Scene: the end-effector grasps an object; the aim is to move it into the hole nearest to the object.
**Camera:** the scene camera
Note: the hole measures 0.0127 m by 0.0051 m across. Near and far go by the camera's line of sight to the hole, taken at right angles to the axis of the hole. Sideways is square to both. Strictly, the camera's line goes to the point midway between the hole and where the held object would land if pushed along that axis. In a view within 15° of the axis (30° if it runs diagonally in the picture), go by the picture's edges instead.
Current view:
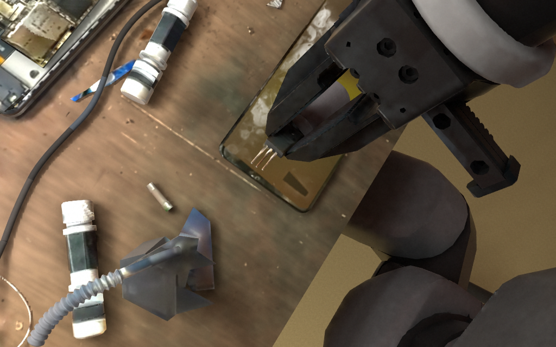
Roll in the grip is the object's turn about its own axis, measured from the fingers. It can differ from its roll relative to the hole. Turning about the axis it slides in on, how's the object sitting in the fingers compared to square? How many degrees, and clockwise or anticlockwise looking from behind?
13 degrees anticlockwise
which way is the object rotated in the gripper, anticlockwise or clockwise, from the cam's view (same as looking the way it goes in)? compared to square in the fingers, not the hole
anticlockwise
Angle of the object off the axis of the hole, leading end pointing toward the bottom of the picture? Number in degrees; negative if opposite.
0
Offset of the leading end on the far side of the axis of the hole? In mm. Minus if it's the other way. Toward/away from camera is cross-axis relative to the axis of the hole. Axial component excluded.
0
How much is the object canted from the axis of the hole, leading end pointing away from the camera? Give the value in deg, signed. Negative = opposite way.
0
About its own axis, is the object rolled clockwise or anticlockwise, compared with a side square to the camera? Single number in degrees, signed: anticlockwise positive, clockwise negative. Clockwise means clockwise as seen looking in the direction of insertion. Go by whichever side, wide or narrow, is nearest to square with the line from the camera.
10
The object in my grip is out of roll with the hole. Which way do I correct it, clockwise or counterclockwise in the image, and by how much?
Clockwise, by 15°.
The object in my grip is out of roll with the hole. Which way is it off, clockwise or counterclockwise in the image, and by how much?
Counterclockwise, by 15°.
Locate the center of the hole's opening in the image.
x=296, y=130
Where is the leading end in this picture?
x=294, y=131
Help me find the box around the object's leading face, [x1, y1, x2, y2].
[284, 121, 305, 141]
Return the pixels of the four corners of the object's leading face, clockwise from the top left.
x=287, y=121, x=305, y=136, x=301, y=141, x=284, y=126
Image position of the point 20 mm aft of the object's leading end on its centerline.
x=271, y=153
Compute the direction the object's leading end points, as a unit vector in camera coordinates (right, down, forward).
[0.58, -0.57, 0.57]
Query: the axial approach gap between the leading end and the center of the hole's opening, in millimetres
1
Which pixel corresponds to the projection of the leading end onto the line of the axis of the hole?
x=295, y=131
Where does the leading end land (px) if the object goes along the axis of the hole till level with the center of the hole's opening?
x=295, y=130
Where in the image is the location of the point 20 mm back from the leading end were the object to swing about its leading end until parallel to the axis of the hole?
x=271, y=153
